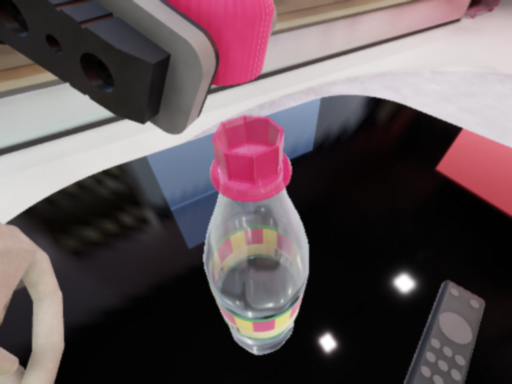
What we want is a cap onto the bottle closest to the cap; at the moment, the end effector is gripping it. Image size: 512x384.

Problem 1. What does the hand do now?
Tilt the cap's back end 12° left and 2° away from the camera, pivoting on its bottom. Shift the cap 10 mm right and 3 mm away from the camera. Then slide it straight on.
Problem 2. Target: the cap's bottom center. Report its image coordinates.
[204, 56]
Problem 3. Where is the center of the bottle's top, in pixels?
[248, 133]
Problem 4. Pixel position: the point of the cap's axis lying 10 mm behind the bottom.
[205, 9]
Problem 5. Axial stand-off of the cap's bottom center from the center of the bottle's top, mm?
26 mm
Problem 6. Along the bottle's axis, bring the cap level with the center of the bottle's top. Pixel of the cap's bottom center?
[219, 141]
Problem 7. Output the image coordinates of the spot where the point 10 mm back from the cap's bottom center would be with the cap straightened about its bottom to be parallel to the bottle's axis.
[196, 8]
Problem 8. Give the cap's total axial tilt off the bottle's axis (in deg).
12°
